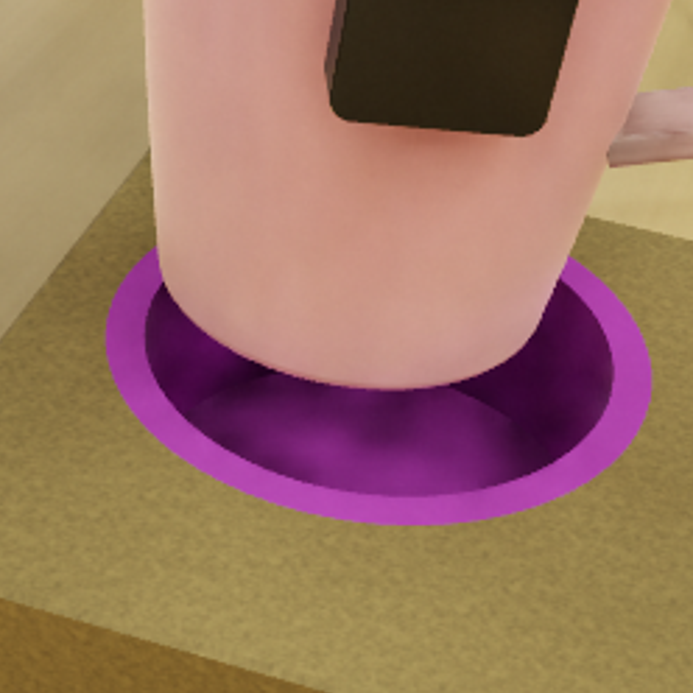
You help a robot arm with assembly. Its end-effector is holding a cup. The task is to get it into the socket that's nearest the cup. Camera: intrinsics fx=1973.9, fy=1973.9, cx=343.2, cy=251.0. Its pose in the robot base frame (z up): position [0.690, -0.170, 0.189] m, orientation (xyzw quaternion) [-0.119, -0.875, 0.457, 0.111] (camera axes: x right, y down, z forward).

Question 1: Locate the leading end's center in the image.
(349, 283)
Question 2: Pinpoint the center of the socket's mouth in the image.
(380, 340)
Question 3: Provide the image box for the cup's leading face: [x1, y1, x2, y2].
[158, 187, 537, 397]
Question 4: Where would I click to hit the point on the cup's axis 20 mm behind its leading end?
(374, 142)
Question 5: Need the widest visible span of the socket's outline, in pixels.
472 px
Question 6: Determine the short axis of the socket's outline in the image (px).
280 px
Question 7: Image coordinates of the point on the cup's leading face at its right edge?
(537, 314)
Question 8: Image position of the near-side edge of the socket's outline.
(364, 494)
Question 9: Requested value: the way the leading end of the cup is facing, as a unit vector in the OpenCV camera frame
[-0.14, 0.85, 0.51]
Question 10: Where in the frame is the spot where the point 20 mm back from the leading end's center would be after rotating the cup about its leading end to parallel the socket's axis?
(364, 145)
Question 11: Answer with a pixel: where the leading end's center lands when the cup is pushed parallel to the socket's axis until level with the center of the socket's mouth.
(345, 320)
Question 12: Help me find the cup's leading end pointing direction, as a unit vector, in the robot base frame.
[0.07, 0.03, -1.00]
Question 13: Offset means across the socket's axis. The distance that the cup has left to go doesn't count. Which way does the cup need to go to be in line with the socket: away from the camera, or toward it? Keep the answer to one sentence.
It needs to go toward the camera.
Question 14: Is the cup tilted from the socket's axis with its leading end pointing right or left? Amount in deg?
Left, 3 degrees
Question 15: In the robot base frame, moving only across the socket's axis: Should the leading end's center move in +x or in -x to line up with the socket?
-x
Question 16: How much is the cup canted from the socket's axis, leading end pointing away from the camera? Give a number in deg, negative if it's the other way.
-3
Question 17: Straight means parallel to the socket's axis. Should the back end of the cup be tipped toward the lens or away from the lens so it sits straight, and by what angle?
Toward the lens, 3°
